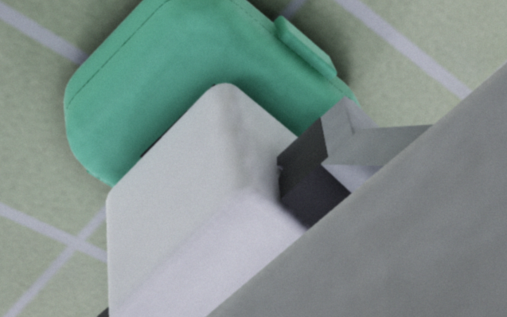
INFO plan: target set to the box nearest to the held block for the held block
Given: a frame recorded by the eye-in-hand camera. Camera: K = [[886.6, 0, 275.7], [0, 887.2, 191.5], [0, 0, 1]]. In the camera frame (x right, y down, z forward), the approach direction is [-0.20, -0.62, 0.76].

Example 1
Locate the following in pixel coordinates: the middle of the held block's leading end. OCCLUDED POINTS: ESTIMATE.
(225, 190)

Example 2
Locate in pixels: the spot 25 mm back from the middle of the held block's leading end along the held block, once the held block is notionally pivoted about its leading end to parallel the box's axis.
(249, 288)

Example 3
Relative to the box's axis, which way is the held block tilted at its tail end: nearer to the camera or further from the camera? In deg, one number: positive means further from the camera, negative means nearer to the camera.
-7

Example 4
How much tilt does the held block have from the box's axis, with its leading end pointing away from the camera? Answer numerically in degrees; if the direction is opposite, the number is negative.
+7

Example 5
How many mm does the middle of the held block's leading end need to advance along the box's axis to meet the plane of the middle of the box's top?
5.3 mm

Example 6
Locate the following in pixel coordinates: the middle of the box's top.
(231, 158)

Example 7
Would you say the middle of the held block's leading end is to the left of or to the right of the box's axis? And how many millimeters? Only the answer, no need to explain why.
left, 2.4 mm

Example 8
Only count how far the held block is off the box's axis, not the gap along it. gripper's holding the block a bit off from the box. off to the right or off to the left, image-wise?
to the left

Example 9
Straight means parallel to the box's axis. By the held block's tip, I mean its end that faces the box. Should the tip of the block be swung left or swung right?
It should be swung left.

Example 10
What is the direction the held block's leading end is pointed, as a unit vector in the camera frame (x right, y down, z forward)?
[-0.13, -0.53, 0.84]

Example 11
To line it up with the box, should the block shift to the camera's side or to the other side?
the camera's side

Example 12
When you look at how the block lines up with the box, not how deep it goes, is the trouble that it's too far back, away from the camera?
Yes

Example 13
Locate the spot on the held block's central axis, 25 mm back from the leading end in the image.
(239, 275)

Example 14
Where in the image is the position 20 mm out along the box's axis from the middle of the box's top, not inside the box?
(250, 230)

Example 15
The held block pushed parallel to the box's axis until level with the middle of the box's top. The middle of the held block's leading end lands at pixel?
(221, 172)

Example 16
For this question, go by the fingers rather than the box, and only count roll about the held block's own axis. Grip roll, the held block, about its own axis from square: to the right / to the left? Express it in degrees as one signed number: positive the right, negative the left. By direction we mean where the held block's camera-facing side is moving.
-2
